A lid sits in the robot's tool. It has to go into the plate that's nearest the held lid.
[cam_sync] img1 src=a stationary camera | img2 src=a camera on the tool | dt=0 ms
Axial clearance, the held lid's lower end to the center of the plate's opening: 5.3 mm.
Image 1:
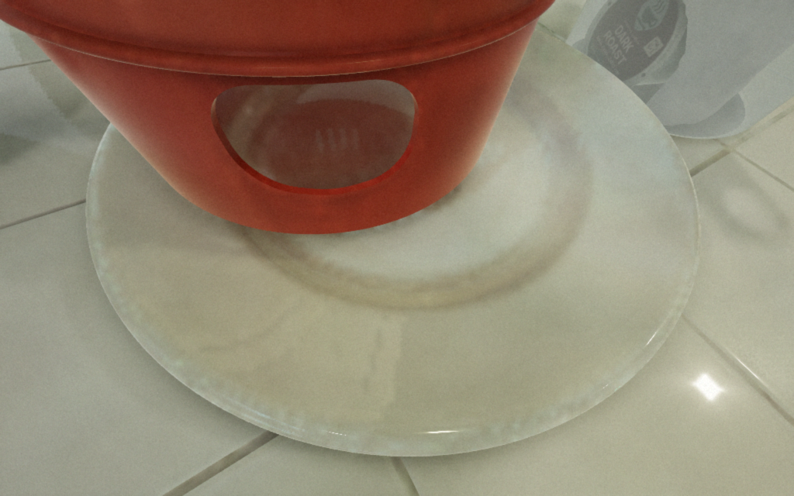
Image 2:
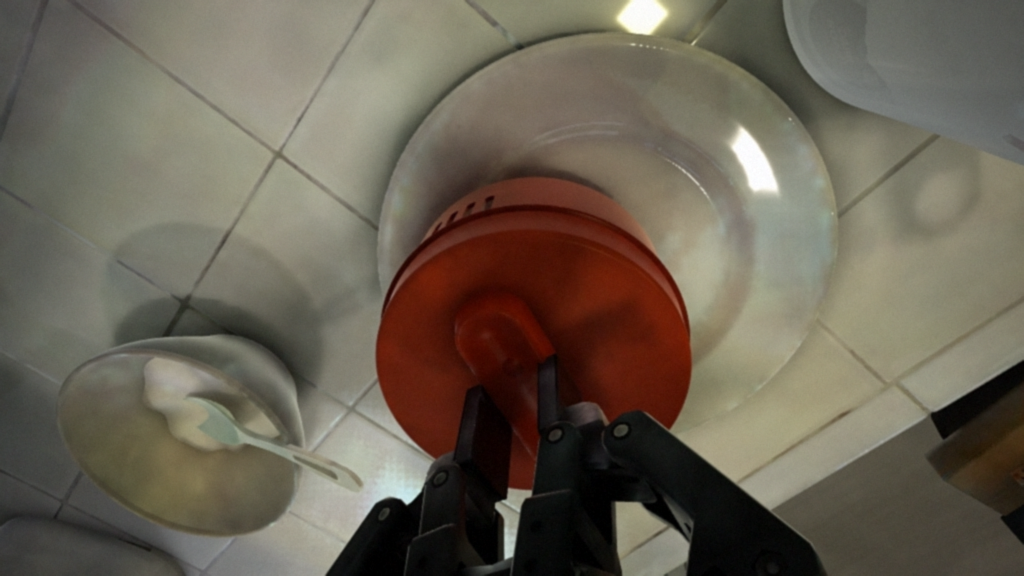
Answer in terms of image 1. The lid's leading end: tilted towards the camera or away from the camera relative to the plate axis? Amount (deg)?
0°

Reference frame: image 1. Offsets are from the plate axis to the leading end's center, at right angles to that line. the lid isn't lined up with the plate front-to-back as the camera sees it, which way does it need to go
forward, toward the camera

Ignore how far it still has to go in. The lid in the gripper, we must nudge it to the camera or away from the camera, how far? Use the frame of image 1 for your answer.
To the camera, 5.4 mm.
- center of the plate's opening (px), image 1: (406, 120)
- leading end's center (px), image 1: (328, 97)
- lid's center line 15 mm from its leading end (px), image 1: (321, 53)
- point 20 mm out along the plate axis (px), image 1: (412, 66)
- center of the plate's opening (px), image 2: (596, 285)
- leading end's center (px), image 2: (535, 300)
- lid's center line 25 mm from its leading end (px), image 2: (533, 328)
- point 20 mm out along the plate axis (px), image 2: (599, 305)
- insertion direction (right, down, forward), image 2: [0.07, -0.46, 0.88]
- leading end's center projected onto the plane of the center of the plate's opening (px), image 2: (535, 295)
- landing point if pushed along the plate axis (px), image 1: (330, 110)

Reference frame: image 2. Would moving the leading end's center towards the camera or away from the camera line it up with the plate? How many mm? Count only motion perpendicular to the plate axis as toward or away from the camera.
3.8 mm towards
